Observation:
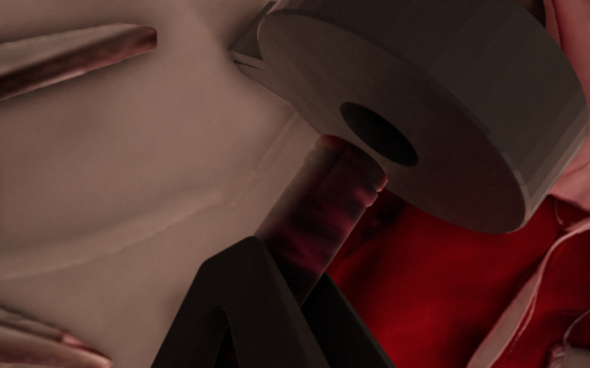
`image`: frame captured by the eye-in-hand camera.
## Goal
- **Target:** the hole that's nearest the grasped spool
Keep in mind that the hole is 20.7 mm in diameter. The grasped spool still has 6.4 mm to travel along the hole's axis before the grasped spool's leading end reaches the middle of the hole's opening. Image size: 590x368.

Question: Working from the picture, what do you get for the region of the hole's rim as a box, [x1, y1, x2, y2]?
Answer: [339, 102, 418, 166]

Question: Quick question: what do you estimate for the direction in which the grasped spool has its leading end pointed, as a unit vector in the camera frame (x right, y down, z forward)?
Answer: [0.57, -0.81, 0.14]

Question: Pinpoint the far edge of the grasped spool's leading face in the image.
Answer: (349, 163)

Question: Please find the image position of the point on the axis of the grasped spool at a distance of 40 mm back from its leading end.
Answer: (248, 312)

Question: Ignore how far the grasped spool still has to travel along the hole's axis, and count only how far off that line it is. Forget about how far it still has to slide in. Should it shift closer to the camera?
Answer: Yes

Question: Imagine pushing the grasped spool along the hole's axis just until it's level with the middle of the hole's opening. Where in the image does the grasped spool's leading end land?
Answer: (373, 133)

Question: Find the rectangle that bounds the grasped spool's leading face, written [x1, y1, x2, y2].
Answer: [321, 130, 390, 179]

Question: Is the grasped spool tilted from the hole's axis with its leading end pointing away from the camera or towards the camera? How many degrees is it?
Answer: Towards, 1°

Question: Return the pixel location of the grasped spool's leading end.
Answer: (355, 155)

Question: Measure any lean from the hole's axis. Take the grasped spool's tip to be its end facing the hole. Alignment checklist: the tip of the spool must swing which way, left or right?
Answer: right

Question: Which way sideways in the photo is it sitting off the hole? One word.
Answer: left

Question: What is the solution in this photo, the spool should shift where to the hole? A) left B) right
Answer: B

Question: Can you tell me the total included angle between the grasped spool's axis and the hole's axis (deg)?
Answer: 5°
